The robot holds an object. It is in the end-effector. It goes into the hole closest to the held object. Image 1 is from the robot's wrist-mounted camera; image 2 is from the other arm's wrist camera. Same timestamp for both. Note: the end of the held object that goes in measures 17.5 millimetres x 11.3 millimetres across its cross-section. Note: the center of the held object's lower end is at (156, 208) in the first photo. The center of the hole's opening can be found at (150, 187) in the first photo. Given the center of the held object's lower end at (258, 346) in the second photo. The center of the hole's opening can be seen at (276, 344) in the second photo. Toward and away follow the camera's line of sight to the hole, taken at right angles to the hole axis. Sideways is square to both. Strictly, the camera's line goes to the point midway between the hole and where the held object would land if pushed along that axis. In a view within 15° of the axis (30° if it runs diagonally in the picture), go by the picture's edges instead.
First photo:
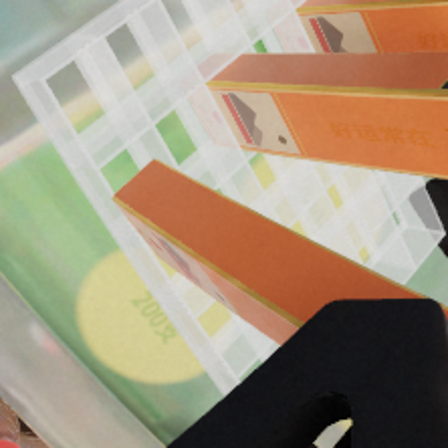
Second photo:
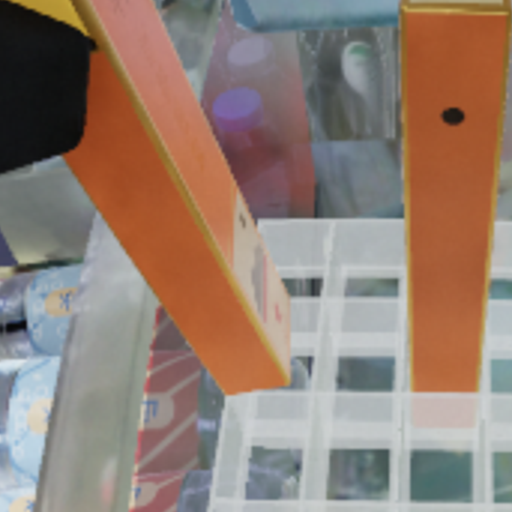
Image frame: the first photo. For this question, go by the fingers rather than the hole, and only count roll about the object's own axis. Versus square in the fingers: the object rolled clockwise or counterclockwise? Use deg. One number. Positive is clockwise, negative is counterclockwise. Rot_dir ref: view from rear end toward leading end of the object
-1.3
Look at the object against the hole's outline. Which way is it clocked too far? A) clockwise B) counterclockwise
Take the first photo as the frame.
B
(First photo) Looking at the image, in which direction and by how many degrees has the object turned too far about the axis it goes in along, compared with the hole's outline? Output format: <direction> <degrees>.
counterclockwise 6.6
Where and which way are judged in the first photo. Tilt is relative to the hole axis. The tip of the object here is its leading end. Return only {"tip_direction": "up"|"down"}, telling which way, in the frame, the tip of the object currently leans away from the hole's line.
{"tip_direction": "up"}
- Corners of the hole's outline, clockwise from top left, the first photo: (100, 169), (152, 127), (196, 203), (148, 245)
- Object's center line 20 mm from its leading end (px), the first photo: (213, 245)
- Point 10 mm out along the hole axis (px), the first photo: (179, 195)
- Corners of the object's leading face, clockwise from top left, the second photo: (227, 309), (290, 297), (292, 387), (225, 398)
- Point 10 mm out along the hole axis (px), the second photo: (267, 306)
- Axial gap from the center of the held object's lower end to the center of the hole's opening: 3.0 mm
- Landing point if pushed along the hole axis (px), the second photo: (261, 357)
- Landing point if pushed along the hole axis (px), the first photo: (148, 205)
